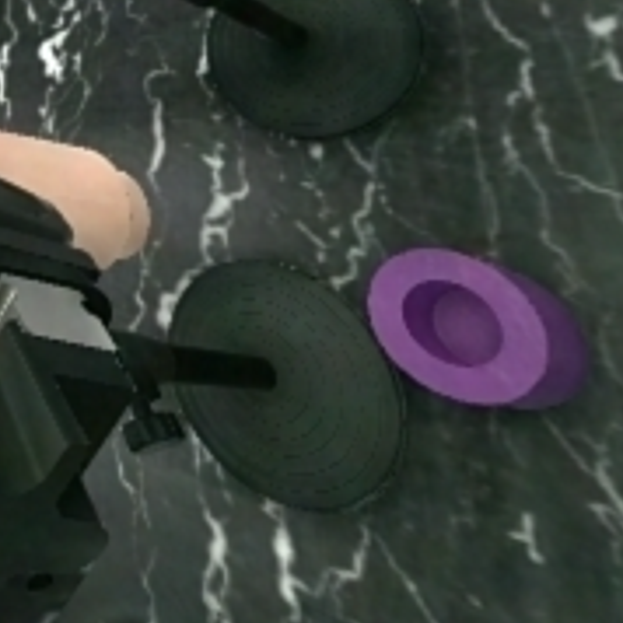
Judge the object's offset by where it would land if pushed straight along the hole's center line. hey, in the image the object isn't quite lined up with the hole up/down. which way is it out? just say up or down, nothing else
up

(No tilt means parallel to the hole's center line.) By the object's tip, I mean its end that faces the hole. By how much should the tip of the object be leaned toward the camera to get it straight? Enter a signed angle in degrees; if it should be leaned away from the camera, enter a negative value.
-7°

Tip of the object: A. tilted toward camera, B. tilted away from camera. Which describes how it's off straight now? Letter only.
A

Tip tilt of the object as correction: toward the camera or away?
As correction, the tip should be tilted 7° away from the camera.
